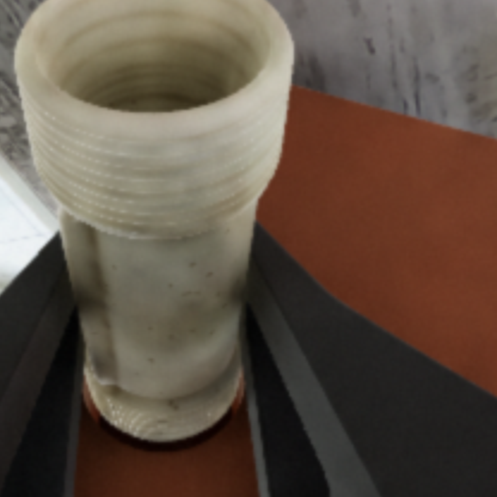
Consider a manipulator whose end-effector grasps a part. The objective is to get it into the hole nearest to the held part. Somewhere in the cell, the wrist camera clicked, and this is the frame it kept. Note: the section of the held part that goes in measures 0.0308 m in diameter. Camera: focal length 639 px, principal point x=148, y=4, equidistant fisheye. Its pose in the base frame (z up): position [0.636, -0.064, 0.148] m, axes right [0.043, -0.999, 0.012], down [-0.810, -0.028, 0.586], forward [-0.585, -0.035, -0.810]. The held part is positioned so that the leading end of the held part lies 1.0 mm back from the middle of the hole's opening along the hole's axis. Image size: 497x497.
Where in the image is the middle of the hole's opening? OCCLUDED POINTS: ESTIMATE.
x=163, y=377
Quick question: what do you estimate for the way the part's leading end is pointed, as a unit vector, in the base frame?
[-1.00, -0.07, 0.06]
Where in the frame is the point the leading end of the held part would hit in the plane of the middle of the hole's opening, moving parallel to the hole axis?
x=163, y=377
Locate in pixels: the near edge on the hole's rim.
x=168, y=452
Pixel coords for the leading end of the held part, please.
x=163, y=376
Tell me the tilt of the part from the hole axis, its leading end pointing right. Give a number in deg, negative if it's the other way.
-1
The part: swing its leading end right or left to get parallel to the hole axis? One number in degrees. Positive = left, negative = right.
-1
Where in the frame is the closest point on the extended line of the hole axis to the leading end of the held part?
x=163, y=375
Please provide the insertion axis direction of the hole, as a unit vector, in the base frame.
[-1.00, -0.09, 0.00]
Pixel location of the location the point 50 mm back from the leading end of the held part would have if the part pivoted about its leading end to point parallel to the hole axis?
x=155, y=254
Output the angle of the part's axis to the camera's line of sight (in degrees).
24°
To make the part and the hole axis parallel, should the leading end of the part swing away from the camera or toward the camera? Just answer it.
away
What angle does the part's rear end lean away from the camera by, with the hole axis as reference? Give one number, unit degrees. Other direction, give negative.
3
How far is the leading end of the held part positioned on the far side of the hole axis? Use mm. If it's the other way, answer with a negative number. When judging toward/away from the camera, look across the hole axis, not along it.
-0.1
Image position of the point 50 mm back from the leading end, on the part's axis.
x=160, y=237
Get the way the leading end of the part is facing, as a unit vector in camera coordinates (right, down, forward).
[0.03, 0.84, 0.54]
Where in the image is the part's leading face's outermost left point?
x=89, y=378
